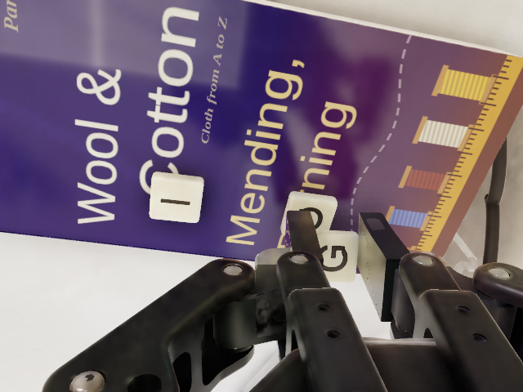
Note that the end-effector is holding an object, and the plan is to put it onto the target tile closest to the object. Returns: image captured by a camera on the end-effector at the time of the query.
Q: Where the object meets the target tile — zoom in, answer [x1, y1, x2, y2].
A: [260, 170, 400, 310]
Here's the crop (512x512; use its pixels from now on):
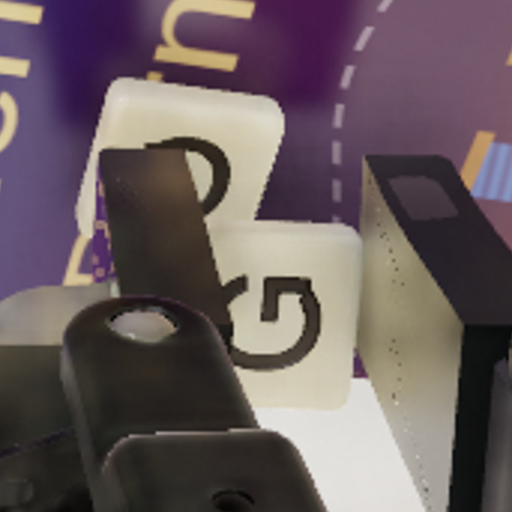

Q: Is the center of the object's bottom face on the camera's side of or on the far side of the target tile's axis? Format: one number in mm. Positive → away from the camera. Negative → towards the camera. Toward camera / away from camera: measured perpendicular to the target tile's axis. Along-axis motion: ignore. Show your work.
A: Leading end at [257, 308], target tile at [181, 181]
Gap along the axis ≈ 15.2 mm
Pushed straight on, it lands at [230, 221]
Its miss has a component of 51.7 px away from the camera
Scale that way ≈ 7.26 px/mm
Offset = 51.7 / 7.26 = 7.1 mm
Final answer: 7.1

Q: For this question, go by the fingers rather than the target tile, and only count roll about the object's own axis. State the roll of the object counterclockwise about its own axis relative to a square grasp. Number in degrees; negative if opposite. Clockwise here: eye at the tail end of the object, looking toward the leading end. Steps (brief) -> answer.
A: Across its leading end, its midline runs from [164, 303] to [350, 312]
Square in the fingers, that would run from [164, 306] to [350, 309]
So it's rolled about 2° clockwise
Final answer: -2

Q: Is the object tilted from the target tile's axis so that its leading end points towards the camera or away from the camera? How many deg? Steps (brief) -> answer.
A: If it were straight, the object would be seen about 41° from end-on
It's seen about 23° from end-on
Its tail end leans 41 - 23 = 18° towards the camera, so its leading end points away from the camera
Final answer: away, 18 deg

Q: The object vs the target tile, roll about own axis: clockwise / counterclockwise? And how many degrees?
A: counterclockwise, 8 deg

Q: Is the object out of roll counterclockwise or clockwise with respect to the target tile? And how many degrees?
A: counterclockwise, 8 deg
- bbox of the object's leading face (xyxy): [157, 215, 359, 398]
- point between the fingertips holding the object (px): [264, 244]
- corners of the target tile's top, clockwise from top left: [115, 95], [291, 118], [243, 261], [75, 241]
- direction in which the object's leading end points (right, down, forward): [-0.01, -0.24, 0.97]
